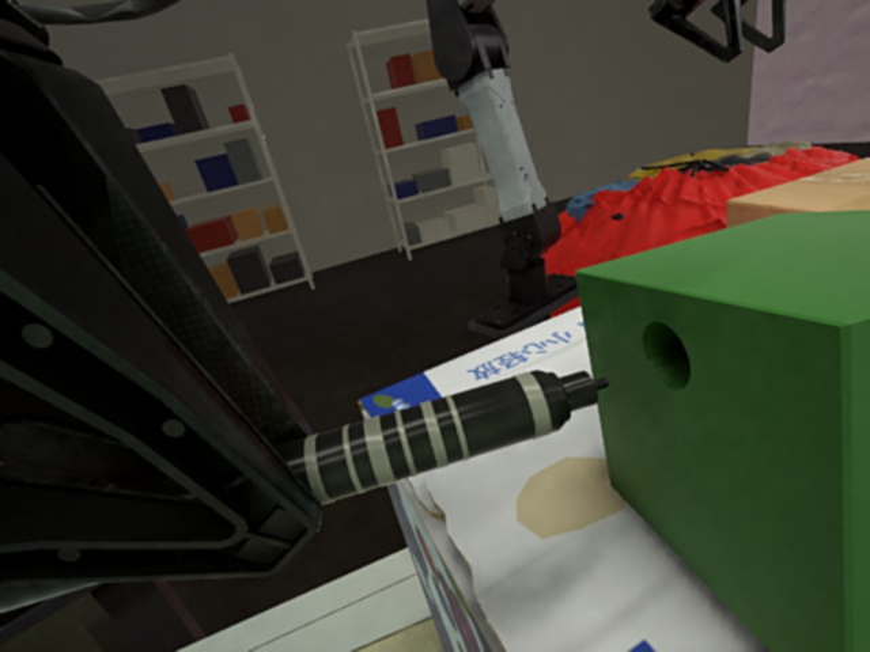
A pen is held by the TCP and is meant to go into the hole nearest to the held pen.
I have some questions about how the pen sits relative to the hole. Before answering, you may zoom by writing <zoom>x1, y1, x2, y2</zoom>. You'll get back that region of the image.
<zoom>320, 120, 760, 560</zoom>
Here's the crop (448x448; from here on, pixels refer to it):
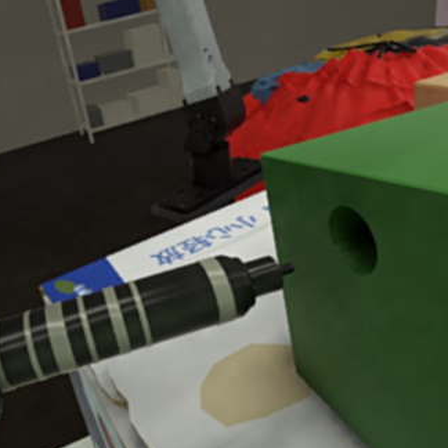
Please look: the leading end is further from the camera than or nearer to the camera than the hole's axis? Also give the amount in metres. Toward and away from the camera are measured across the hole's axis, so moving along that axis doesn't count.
0.0061 m further
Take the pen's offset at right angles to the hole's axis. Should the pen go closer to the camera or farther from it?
Closer
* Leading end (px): [293, 266]
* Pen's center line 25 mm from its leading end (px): [172, 303]
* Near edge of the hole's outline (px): [372, 233]
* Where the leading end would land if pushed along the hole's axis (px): [337, 253]
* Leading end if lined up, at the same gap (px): [304, 254]
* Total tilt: 0 degrees
